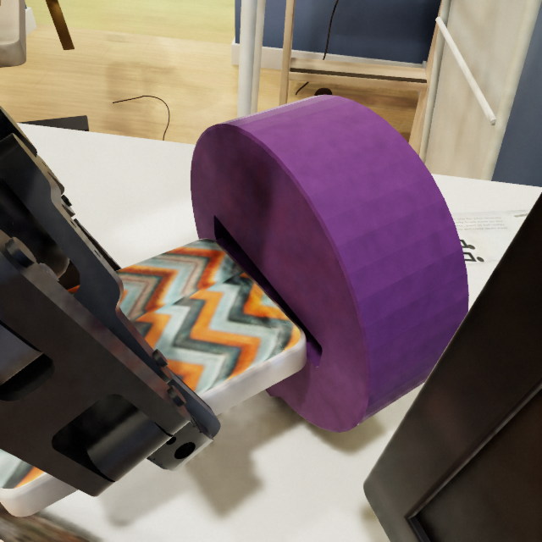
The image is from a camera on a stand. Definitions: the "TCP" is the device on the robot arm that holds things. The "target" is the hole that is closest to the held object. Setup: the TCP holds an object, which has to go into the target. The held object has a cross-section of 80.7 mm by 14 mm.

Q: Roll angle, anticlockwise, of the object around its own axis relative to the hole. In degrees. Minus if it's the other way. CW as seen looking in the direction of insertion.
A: 11

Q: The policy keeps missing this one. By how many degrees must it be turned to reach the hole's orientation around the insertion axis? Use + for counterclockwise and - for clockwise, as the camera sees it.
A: -11°

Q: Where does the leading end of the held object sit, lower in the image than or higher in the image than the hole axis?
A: lower

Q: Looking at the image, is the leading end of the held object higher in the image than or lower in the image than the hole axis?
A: lower

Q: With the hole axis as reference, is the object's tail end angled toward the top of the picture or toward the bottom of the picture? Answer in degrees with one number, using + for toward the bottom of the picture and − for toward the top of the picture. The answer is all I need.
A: 0

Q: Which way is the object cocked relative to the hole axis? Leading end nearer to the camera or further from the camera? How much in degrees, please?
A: 1° nearer
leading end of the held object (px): (257, 291)
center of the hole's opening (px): (261, 285)
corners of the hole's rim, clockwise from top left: (213, 213), (323, 348), (317, 370), (214, 237)
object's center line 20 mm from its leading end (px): (213, 311)
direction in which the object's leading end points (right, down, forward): [0.85, -0.37, 0.38]
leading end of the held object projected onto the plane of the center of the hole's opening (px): (262, 289)
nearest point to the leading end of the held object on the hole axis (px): (256, 287)
